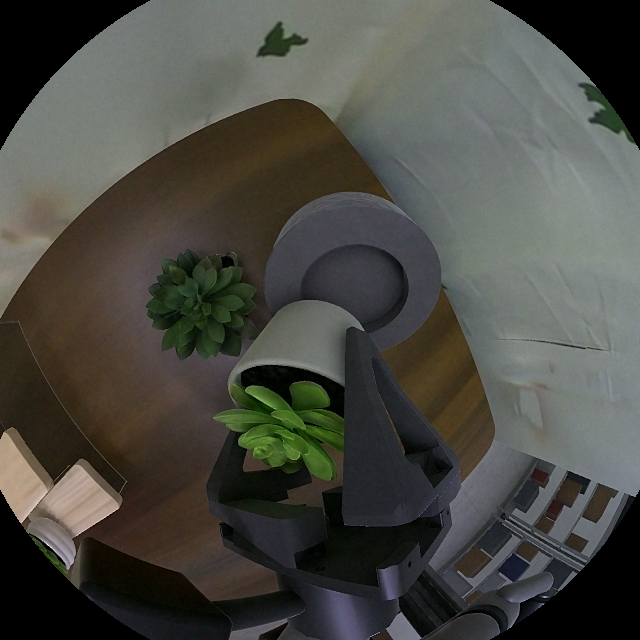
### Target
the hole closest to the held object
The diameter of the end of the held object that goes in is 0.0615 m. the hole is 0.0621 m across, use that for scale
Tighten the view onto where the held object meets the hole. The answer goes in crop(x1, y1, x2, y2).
crop(120, 230, 450, 560)
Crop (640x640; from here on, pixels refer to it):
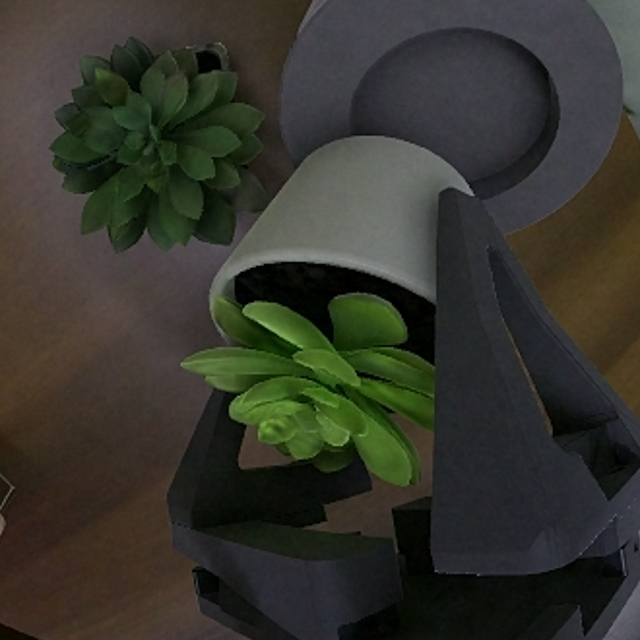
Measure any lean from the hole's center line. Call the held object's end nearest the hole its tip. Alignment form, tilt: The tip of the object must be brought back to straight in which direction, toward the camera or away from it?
The tip must be brought back 2.9° toward the camera.
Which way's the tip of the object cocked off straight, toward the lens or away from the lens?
Away
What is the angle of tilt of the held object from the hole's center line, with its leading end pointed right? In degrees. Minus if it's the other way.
10.2
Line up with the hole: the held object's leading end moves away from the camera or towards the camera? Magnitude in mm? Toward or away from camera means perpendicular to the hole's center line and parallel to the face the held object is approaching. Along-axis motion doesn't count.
25 mm towards
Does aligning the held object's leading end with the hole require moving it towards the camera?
yes
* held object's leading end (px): [383, 213]
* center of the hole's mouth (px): [456, 127]
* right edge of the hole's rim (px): [559, 122]
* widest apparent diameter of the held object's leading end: 188 px
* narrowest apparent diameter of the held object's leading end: 136 px
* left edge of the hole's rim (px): [349, 134]
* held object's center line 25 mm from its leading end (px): [365, 273]
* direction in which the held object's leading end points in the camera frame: [0.19, -0.61, 0.77]
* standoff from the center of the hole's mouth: 8 mm
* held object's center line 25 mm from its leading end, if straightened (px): [382, 276]
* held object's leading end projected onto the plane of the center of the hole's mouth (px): [384, 196]
